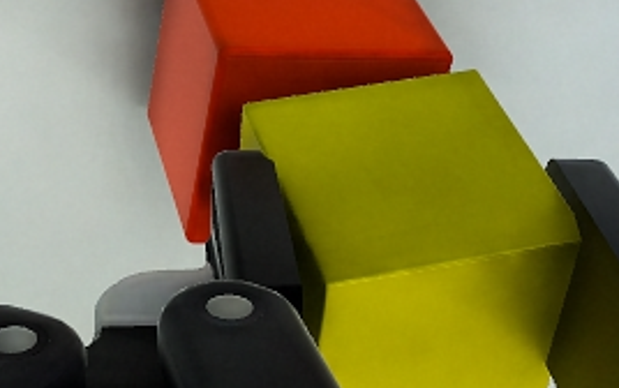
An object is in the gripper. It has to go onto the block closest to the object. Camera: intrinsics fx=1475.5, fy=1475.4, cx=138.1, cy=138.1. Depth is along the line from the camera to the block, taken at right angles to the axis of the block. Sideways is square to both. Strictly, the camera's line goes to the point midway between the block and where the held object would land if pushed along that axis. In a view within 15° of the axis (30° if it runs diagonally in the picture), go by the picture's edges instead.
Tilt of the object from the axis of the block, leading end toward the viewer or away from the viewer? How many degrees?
6° toward

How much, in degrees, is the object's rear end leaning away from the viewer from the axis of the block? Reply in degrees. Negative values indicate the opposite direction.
6

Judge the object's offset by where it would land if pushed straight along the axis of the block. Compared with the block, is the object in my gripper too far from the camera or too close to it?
It's too far from the camera.

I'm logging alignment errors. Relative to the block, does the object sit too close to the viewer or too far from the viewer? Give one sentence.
It sits too far from the viewer.

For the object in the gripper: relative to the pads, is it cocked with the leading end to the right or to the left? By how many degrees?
14° left

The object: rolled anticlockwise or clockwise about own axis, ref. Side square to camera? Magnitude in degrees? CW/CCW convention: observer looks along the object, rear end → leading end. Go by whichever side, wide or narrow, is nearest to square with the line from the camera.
25° clockwise

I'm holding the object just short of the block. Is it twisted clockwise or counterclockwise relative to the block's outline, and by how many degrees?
Counterclockwise, 8 degrees.

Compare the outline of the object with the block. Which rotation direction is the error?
Counterclockwise

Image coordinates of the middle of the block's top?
(319, 155)

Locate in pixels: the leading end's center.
(348, 179)

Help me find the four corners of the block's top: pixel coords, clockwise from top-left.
(222, 51), (459, 54), (404, 246), (185, 249)

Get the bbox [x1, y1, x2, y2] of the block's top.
[185, 51, 459, 249]

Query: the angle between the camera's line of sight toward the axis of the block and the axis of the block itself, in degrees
40

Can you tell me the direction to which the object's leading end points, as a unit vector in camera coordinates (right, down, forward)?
[-0.23, -0.63, 0.74]

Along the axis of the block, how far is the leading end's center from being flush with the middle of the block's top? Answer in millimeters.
3 mm

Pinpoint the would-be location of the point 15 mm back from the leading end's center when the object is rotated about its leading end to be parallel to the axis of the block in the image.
(386, 255)

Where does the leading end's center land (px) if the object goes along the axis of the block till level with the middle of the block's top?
(341, 165)

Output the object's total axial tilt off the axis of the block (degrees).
6

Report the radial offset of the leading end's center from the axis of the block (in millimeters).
4
